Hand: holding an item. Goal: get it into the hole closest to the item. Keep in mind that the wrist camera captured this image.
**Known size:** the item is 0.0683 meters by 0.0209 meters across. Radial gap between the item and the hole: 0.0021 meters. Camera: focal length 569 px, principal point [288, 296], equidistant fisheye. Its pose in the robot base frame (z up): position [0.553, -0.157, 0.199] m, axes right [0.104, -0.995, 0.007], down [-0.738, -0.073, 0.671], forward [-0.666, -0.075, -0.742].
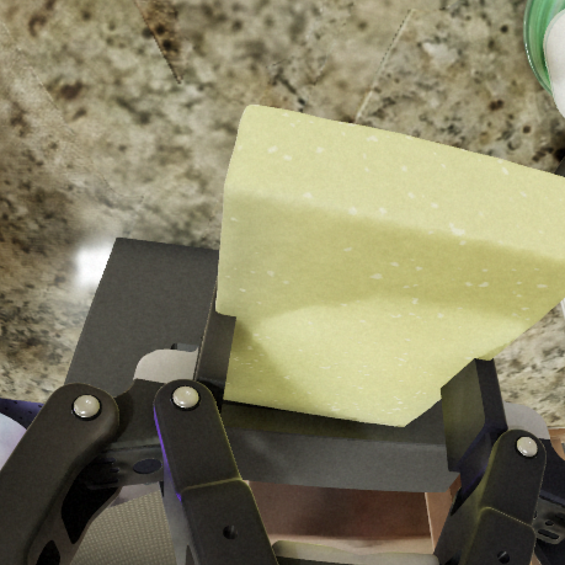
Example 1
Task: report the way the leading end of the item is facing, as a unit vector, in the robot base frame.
[-0.93, 0.04, -0.35]
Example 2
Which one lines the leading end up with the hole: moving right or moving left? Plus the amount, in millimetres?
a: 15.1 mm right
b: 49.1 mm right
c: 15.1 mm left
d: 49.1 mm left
c
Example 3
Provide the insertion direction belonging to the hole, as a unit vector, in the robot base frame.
[-1.00, 0.07, 0.00]
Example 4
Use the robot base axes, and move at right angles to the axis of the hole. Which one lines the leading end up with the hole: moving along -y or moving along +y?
+y
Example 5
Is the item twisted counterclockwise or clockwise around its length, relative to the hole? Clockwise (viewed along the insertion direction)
clockwise
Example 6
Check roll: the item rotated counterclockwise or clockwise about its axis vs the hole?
clockwise
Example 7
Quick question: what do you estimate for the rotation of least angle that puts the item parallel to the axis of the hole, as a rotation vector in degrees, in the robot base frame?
[1, 21, -1]
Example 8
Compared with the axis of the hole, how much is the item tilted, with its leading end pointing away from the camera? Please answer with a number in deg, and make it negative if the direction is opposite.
21
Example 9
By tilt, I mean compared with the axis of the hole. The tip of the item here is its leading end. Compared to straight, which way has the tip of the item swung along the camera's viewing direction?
Away from the camera
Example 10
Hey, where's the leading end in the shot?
[312, 387]
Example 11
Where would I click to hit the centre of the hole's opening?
[269, 380]
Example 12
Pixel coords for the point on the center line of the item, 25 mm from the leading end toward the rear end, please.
[327, 362]
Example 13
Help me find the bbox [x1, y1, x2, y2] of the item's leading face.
[210, 343, 407, 429]
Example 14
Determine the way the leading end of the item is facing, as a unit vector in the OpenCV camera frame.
[-0.14, 0.45, 0.88]
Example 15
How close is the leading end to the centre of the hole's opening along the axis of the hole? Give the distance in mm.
4.1 mm
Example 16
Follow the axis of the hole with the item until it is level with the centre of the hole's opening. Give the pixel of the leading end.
[310, 394]
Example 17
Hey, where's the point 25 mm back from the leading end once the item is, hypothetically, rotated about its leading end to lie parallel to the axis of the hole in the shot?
[328, 337]
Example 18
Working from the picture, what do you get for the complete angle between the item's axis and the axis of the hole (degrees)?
21
